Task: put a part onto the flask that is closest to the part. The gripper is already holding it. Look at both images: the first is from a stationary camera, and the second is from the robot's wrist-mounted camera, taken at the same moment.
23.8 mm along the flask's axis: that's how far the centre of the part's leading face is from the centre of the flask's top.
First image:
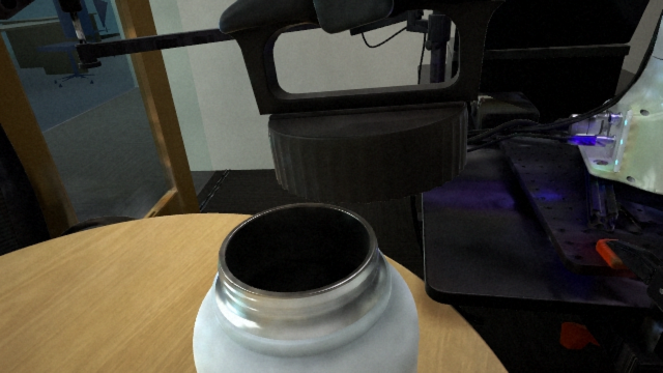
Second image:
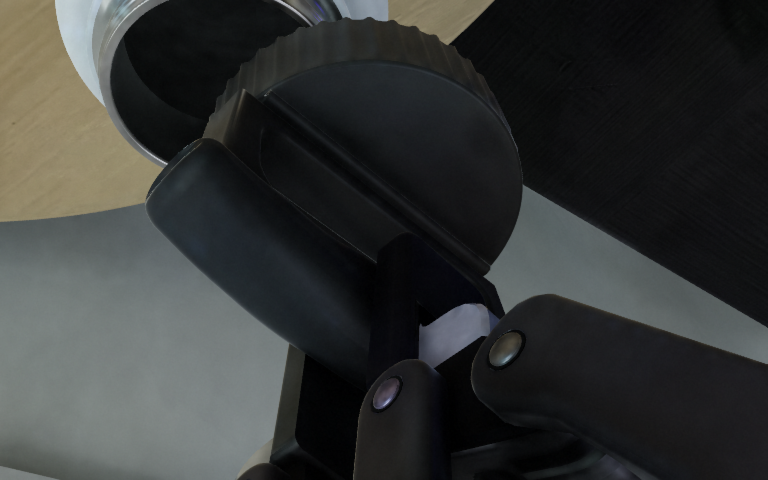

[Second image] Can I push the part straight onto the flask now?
No. Swing the part's rear end 6 degrees farther from the camera, pivoting on its leading end. Move the part 30 mm left and 3 mm closer to the camera. Then slide it straight on.
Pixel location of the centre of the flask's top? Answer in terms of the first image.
(298, 241)
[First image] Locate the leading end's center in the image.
(368, 163)
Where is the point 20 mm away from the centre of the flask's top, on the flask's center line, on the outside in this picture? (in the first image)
(292, 193)
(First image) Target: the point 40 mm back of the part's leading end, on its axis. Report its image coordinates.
(358, 49)
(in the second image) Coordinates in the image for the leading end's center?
(356, 158)
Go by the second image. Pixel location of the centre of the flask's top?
(224, 94)
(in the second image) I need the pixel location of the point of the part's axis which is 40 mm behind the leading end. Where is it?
(372, 270)
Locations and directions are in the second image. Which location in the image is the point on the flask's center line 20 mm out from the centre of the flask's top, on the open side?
(221, 143)
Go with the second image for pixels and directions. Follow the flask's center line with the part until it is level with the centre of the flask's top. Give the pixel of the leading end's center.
(347, 100)
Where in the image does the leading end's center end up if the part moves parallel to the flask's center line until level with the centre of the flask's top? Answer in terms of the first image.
(369, 217)
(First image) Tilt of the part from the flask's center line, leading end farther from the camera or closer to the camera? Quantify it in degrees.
closer, 4 degrees
